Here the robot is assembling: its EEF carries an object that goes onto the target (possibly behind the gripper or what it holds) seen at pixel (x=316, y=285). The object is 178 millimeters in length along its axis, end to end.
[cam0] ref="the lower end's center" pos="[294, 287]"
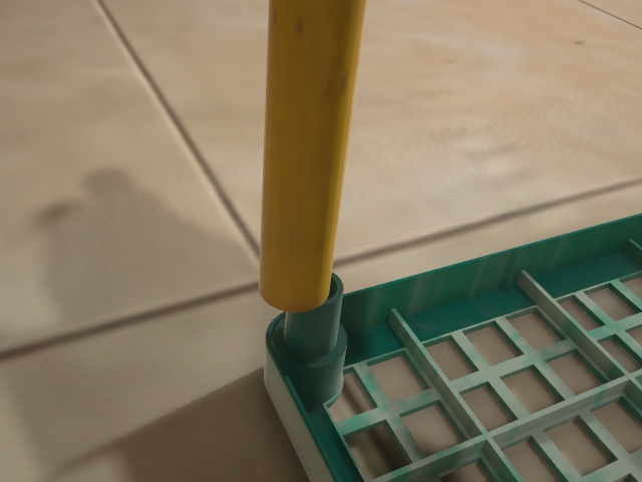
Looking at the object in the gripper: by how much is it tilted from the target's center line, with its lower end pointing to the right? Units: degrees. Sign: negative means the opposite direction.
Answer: 0
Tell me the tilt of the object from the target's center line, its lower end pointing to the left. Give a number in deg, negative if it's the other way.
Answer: 0
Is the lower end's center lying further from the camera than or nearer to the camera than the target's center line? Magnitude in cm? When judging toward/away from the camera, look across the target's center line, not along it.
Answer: nearer, 0.43 cm
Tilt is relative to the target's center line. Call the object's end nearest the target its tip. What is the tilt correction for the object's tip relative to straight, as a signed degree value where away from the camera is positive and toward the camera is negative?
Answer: +2°
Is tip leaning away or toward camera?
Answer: toward
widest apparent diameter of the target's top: 54 px
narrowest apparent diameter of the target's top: 37 px
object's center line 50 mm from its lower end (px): [307, 124]
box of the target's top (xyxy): [289, 267, 343, 305]
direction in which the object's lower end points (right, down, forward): [-0.09, 0.79, 0.61]
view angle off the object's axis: 48°
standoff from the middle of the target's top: 0.25 cm
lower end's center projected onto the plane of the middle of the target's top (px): [293, 294]
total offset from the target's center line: 0.75 cm
